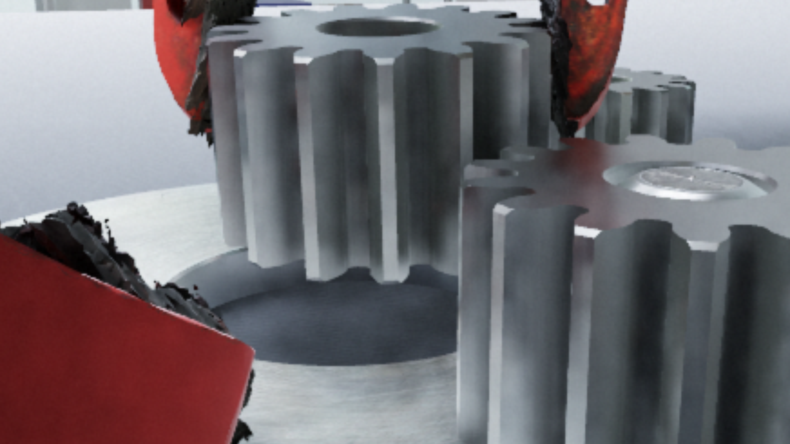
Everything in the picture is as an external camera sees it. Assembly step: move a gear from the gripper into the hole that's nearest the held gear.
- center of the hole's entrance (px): [350, 288]
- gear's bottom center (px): [384, 220]
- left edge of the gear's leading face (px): [221, 226]
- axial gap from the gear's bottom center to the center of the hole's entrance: 11.0 mm
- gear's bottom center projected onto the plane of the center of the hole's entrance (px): [385, 299]
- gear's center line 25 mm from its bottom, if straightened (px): [383, 26]
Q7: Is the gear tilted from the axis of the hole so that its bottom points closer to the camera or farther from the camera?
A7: farther
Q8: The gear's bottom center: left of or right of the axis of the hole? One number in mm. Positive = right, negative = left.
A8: +4.7
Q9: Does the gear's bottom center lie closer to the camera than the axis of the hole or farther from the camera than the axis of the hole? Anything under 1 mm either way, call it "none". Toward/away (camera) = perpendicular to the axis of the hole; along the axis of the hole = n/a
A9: closer
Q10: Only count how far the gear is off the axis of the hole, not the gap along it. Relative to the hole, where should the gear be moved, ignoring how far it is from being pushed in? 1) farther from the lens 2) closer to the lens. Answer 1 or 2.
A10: 1
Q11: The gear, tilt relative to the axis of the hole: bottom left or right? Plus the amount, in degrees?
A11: right, 1°
